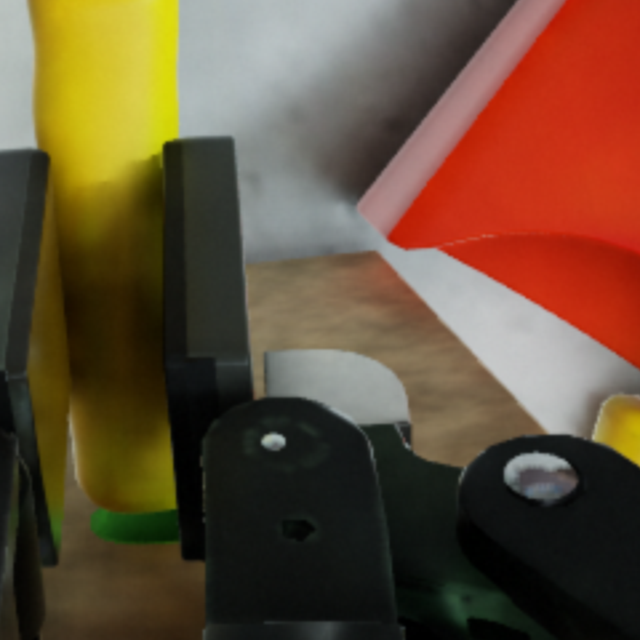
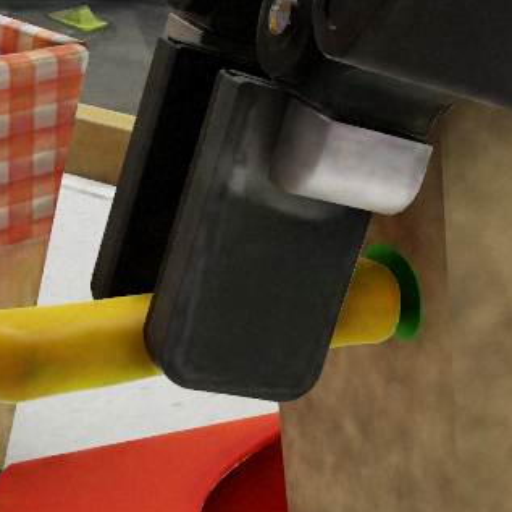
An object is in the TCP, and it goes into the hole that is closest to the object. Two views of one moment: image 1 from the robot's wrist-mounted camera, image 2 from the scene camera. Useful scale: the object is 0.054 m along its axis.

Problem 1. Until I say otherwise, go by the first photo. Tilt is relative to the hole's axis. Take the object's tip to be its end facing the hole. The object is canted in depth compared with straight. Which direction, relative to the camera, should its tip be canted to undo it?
Toward the camera
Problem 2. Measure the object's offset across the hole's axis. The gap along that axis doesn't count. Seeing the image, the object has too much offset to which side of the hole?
The left
